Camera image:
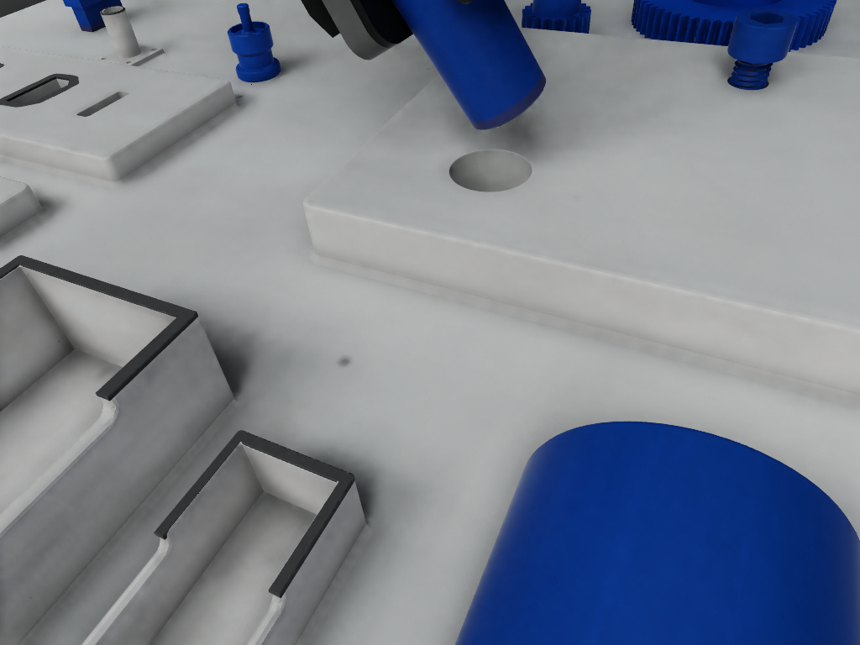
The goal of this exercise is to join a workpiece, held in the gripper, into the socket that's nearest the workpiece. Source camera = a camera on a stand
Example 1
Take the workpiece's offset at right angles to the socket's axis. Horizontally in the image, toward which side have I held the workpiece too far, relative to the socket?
The right.

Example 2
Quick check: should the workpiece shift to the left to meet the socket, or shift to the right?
It should shift to the left.

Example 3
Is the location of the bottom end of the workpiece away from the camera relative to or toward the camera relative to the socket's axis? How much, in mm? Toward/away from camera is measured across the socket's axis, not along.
Away, 2.0 mm

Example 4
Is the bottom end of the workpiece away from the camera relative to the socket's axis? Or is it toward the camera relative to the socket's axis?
Away

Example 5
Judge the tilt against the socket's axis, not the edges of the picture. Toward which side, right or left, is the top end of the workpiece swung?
left

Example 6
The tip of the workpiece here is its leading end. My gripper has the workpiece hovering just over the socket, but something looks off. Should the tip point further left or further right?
Further left.

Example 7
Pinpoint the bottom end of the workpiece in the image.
[509, 103]

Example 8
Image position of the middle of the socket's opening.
[490, 169]

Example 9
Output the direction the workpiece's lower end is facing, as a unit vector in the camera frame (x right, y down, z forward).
[0.55, 0.63, 0.54]

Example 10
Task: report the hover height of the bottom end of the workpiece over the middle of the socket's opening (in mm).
13.0 mm

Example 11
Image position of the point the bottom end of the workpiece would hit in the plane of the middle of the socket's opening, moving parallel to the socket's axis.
[507, 164]
